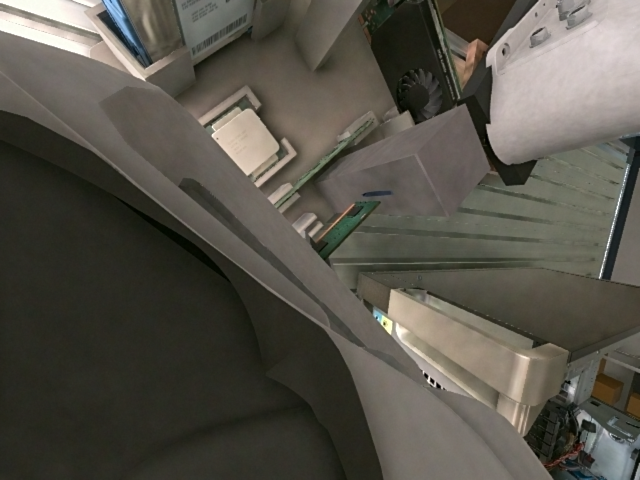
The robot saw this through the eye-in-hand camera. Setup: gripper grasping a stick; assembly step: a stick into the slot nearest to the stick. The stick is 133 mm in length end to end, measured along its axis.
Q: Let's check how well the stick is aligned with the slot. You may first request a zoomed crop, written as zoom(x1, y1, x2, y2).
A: zoom(290, 150, 420, 280)
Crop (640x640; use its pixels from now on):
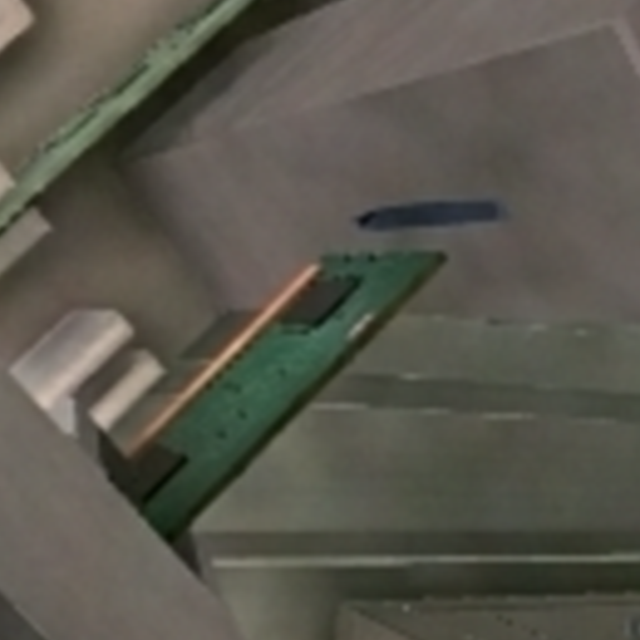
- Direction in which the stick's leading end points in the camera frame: [0.69, -0.70, 0.18]
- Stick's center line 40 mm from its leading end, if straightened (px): (195,443)
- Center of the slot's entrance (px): (420,215)
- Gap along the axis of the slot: 4.8 mm
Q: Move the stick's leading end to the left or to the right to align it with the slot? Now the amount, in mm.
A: 0.0 mm
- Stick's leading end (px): (380,255)
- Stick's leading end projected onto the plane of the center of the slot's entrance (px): (401,234)
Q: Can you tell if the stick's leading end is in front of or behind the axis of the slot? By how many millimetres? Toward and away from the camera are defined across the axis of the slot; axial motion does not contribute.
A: Behind, 7.7 mm
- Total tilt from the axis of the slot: 1 degree
